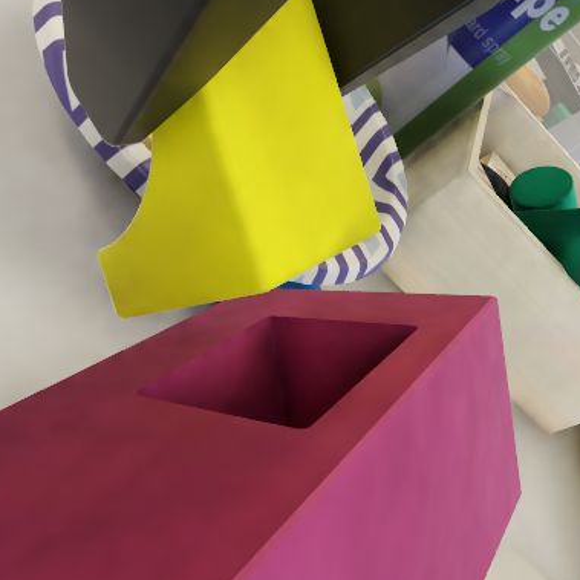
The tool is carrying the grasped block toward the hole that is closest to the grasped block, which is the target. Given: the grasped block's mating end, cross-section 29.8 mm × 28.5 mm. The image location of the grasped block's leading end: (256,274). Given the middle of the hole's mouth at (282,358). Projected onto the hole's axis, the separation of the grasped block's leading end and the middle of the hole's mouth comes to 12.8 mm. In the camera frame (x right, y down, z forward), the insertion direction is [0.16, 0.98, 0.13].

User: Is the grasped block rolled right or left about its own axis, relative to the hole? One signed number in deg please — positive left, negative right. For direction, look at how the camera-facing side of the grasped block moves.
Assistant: -0.8
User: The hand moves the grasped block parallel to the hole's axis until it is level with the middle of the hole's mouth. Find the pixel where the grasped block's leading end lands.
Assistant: (271,358)
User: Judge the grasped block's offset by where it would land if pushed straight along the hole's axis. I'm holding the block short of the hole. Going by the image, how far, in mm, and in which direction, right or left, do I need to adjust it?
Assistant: 1.6 mm, right
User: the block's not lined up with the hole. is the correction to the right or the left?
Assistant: to the right
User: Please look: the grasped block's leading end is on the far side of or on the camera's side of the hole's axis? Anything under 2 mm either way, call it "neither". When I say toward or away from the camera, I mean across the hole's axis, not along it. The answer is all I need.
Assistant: neither
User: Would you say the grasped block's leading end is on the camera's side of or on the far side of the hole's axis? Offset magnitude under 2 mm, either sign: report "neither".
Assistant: neither
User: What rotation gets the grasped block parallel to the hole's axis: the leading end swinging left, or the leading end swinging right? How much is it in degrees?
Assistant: 7.5° left
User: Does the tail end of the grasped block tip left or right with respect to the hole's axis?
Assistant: left
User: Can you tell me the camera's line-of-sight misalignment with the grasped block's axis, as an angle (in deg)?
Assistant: 83.2
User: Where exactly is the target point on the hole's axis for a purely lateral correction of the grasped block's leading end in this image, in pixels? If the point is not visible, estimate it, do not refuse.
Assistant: (268,274)
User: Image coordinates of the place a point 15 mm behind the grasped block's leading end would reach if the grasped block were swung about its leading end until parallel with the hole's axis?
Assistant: (238,172)
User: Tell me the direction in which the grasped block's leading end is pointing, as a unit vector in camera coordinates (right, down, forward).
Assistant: [0.30, 0.95, 0.03]
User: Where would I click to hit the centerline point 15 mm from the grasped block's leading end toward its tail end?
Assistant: (225,175)
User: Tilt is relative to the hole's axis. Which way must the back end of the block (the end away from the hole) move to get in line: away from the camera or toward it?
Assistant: Toward it
